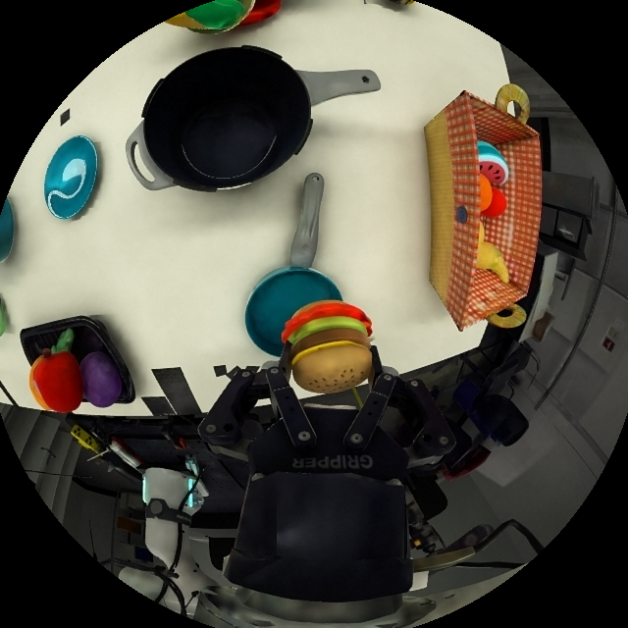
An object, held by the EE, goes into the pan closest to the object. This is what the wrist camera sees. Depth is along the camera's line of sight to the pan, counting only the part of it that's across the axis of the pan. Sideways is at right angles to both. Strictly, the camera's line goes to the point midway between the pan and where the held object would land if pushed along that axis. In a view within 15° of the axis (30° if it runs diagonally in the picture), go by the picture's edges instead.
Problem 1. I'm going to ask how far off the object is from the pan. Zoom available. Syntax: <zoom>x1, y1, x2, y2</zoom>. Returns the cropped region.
<zoom>160, 120, 470, 430</zoom>
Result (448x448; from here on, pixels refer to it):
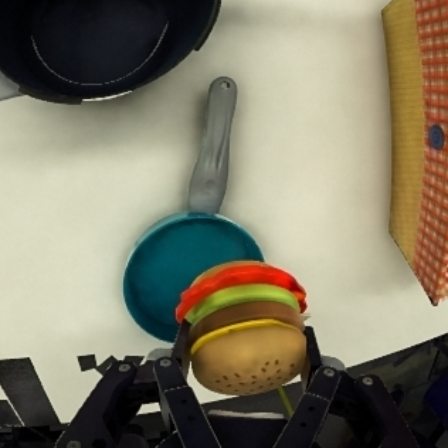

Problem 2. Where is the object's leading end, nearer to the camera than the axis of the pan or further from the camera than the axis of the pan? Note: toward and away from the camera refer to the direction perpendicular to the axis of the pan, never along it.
nearer

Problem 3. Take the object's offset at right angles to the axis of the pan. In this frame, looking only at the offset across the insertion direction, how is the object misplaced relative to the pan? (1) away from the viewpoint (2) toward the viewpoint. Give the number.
2

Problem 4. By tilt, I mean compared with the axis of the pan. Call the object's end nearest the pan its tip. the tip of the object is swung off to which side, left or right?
right

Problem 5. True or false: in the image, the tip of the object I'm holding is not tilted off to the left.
True

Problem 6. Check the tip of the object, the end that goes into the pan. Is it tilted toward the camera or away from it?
Toward the camera

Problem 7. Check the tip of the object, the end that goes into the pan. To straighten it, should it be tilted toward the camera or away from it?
Away from it

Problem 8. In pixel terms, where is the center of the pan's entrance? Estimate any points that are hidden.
[197, 287]

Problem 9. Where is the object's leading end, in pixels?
[235, 288]

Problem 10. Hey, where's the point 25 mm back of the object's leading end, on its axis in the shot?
[242, 323]

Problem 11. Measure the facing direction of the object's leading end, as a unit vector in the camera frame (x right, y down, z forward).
[-0.14, -0.80, 0.59]

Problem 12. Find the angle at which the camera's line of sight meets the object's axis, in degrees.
56

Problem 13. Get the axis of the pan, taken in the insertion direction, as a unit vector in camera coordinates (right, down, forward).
[-0.25, -0.47, 0.84]

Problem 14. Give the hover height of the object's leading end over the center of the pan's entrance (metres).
0.0472

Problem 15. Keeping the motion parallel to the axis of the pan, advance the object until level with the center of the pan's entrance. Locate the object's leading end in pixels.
[217, 257]
